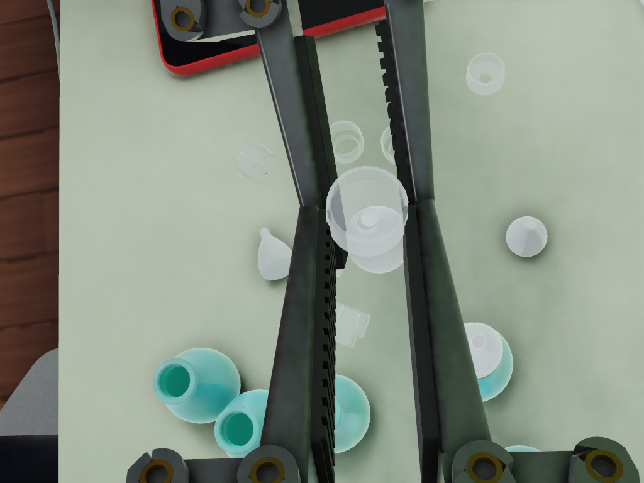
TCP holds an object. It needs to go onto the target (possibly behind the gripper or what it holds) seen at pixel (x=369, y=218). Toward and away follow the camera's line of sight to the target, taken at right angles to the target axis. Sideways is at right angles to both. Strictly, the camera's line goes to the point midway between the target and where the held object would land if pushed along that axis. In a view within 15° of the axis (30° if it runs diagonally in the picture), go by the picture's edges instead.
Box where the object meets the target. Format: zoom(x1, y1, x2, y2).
zoom(320, 180, 420, 280)
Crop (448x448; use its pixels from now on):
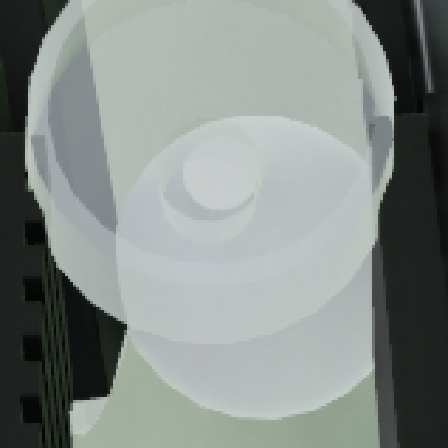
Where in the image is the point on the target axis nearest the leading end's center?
(205, 133)
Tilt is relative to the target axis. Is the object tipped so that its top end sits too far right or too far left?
right
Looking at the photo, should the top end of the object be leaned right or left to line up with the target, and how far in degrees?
Left, 6.9°
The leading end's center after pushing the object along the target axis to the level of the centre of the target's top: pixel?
(224, 237)
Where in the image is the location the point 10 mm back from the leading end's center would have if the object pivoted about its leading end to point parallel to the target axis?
(187, 151)
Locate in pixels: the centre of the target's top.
(221, 173)
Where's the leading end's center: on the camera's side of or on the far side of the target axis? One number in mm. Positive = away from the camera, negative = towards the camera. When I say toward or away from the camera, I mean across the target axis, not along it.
-3.8
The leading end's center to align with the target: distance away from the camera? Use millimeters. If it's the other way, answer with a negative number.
3.8
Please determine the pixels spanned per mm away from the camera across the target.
15.9
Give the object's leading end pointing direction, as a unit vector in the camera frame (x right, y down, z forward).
[0.05, 0.26, 0.96]
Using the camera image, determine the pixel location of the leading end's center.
(208, 201)
